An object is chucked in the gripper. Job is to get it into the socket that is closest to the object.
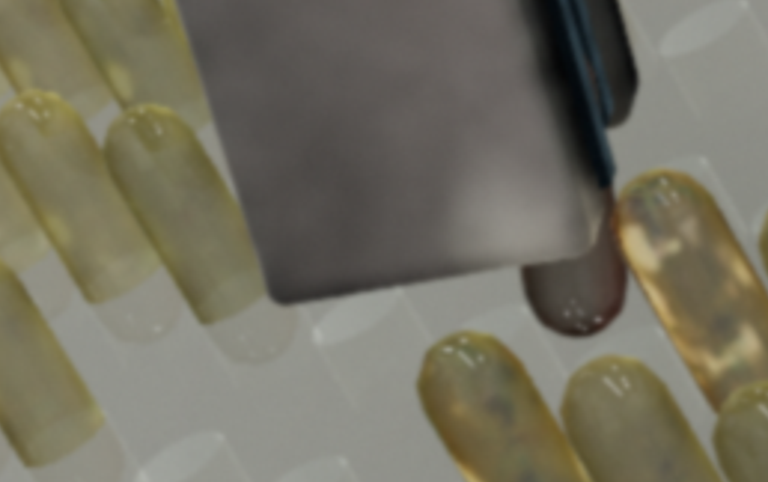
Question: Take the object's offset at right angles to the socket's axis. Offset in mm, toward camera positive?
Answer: 2.4 mm
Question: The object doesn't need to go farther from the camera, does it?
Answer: Yes, it does.
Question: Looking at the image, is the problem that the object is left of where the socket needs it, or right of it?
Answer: It's left of it.
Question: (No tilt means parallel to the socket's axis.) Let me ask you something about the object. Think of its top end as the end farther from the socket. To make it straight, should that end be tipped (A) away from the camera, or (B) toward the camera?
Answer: A
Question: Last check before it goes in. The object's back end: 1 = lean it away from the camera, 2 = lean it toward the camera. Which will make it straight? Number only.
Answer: 1
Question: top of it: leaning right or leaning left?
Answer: right
